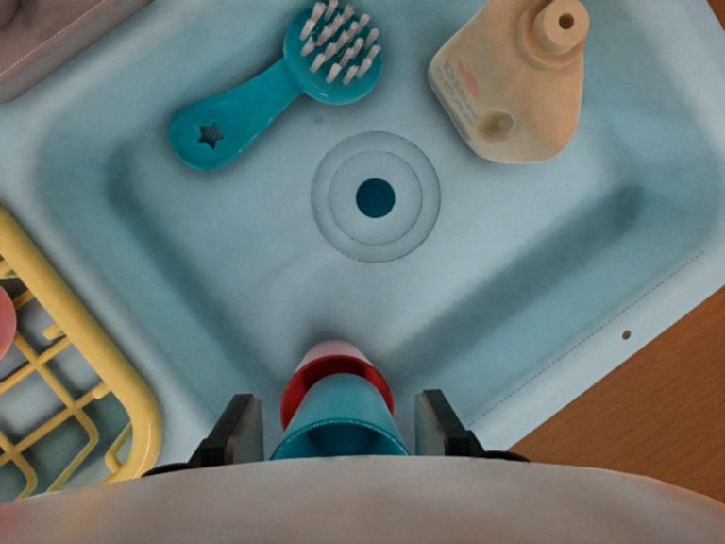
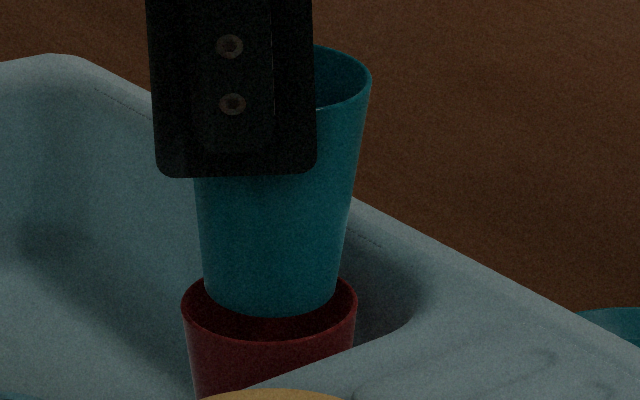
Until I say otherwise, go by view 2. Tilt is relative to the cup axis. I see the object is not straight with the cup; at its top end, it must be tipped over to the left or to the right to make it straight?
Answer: It must be tipped to the left.

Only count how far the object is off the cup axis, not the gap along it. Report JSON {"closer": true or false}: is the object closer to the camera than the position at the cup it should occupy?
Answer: {"closer": false}

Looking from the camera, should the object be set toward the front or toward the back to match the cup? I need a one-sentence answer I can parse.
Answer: It should be set toward the front.

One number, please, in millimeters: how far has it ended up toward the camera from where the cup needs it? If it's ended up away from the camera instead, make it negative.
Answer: -2.0 mm

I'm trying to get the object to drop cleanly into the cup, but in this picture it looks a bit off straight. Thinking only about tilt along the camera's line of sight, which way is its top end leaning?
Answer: Toward the camera

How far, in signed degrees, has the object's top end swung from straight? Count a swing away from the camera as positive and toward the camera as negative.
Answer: -3°

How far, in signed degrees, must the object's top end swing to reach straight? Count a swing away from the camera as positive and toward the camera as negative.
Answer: +3°
